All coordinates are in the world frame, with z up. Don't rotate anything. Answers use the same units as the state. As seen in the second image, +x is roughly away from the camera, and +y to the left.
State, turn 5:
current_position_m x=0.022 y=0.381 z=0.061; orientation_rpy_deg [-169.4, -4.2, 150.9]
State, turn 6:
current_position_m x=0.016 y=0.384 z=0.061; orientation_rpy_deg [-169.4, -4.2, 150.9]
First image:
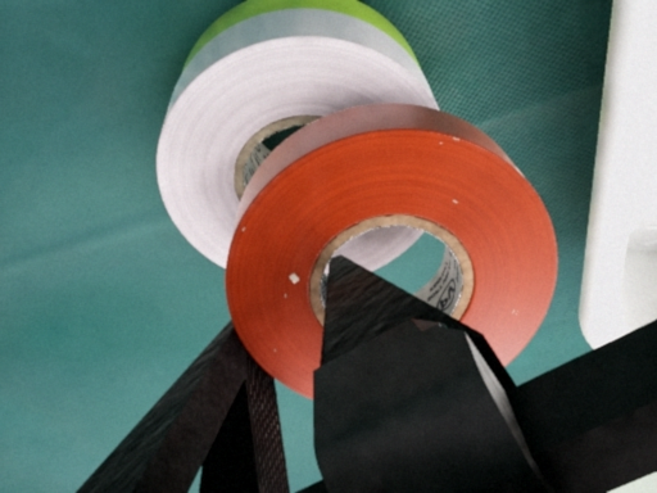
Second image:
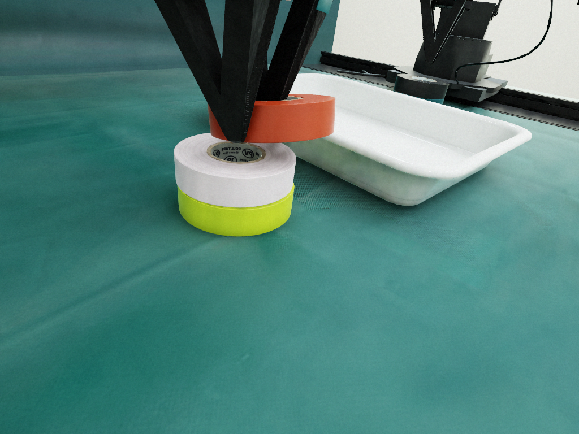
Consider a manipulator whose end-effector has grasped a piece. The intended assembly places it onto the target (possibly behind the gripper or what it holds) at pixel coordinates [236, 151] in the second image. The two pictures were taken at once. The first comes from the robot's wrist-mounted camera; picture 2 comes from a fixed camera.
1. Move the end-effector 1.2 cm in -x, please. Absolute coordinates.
x=0.004 y=0.384 z=0.061
